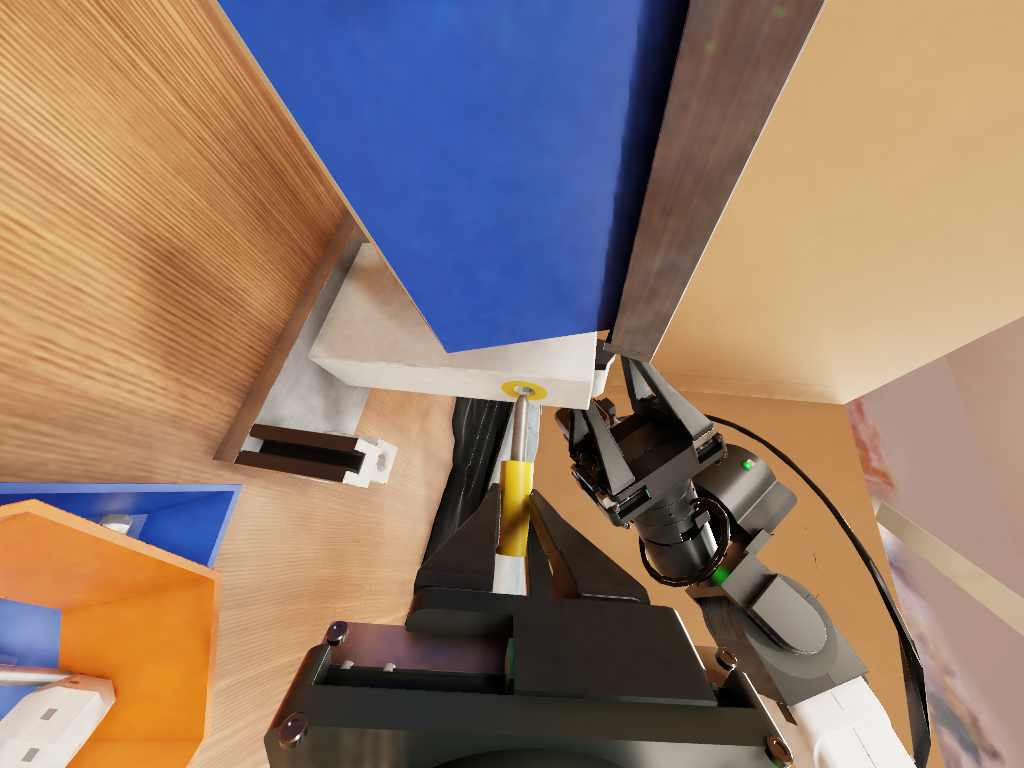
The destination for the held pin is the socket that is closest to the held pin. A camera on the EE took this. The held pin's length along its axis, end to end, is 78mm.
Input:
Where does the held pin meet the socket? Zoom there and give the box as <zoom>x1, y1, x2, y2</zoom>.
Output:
<zoom>480, 360, 580, 460</zoom>
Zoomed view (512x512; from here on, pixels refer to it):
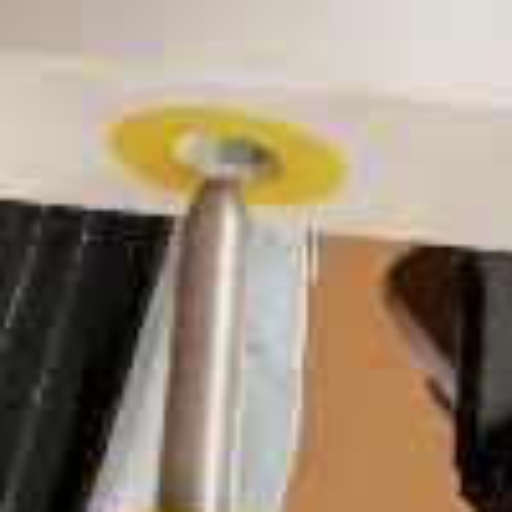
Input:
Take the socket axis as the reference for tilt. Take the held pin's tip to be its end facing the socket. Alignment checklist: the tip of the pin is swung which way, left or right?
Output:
left
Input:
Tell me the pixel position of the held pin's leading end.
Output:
(221, 182)
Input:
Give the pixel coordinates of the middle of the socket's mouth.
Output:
(226, 158)
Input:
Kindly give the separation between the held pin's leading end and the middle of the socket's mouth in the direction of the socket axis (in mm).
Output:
3 mm
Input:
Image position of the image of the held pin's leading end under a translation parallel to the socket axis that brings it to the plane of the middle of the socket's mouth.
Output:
(225, 157)
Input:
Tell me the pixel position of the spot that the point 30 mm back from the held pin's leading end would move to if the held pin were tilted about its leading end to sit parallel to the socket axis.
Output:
(175, 457)
